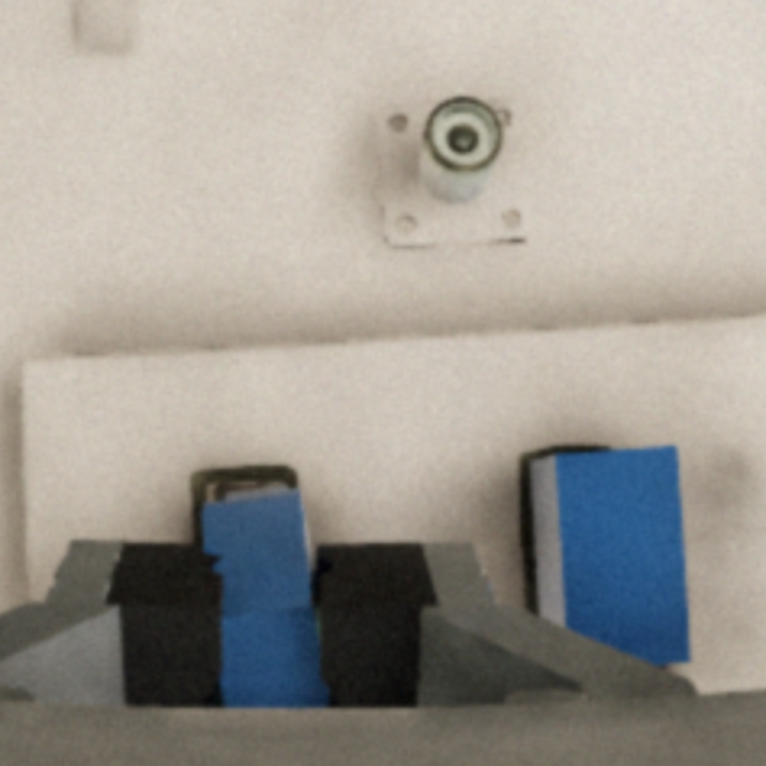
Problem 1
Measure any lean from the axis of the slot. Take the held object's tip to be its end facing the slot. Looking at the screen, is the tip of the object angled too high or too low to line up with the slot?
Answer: Too high
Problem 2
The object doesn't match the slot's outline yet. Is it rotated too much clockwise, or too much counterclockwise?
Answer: It's rotated too much counterclockwise.
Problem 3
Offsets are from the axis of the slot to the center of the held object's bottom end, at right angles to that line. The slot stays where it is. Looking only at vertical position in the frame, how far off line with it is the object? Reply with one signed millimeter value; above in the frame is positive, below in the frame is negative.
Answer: +0.6 mm
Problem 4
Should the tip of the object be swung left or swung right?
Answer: It should be swung right.
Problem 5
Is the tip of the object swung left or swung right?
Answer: It's swung left.
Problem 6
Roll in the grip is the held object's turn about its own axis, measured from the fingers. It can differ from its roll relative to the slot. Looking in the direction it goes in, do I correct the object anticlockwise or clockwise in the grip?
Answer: clockwise
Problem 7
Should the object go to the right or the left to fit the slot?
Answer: It should go to the left.
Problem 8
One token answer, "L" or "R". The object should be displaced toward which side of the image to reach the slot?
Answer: L
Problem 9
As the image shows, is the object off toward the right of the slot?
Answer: Yes
